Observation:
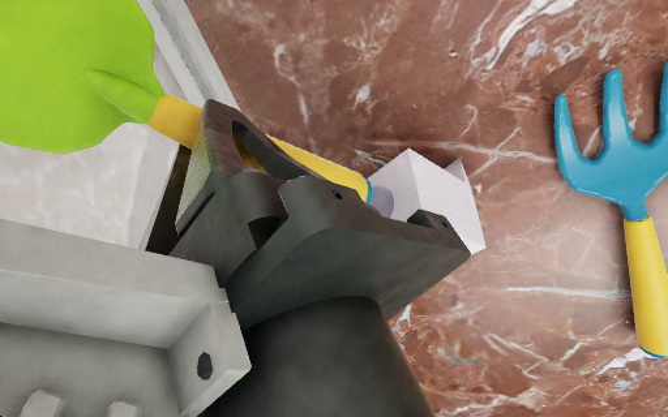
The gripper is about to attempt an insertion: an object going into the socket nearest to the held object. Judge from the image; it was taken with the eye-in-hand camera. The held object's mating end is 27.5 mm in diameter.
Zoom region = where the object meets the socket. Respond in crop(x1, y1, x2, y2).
crop(160, 50, 410, 300)
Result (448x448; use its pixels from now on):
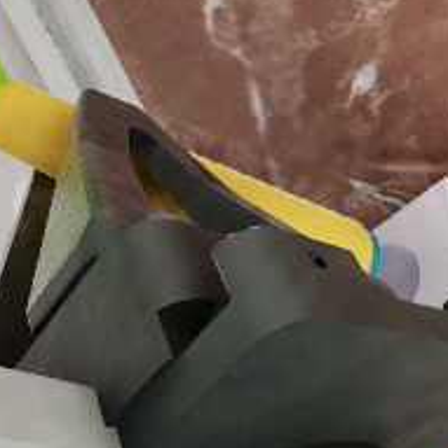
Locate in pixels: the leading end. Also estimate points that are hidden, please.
(350, 271)
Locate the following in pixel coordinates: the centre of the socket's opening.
(383, 288)
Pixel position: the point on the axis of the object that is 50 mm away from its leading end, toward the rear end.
(205, 205)
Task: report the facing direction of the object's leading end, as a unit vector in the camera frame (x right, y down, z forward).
[0.75, 0.32, 0.57]
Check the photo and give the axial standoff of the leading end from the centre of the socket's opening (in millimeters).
11 mm
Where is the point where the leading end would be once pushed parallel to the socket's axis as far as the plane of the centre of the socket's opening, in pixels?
(376, 283)
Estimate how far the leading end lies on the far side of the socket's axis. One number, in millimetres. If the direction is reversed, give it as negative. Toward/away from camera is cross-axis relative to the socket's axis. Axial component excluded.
4
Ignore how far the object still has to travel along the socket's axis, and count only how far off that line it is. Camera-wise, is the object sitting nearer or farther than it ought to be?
farther
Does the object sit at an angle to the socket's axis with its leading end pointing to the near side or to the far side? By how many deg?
Far side, 1°
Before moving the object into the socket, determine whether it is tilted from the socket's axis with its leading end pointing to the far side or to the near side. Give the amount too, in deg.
Far side, 1°
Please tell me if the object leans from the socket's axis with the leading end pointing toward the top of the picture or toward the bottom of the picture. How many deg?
0°
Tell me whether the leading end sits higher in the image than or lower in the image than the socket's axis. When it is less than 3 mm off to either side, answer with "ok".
ok
